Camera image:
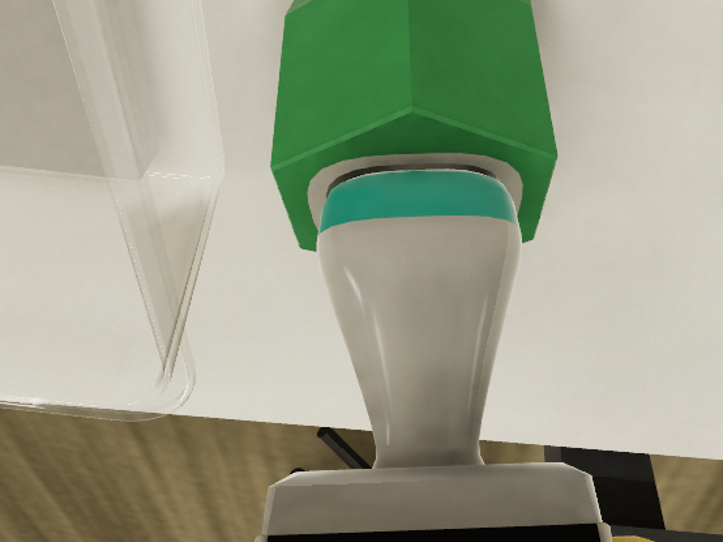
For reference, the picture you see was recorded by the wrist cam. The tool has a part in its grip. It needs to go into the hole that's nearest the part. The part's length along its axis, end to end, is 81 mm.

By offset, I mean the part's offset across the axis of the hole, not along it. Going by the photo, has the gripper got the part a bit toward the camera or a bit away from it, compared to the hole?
A bit toward the camera, 12 mm.
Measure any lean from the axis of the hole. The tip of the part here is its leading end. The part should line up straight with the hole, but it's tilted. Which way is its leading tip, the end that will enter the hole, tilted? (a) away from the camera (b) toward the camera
b
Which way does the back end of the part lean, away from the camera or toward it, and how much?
Away from the camera, 8 degrees.
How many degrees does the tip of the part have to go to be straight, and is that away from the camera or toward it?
8°, away from the camera
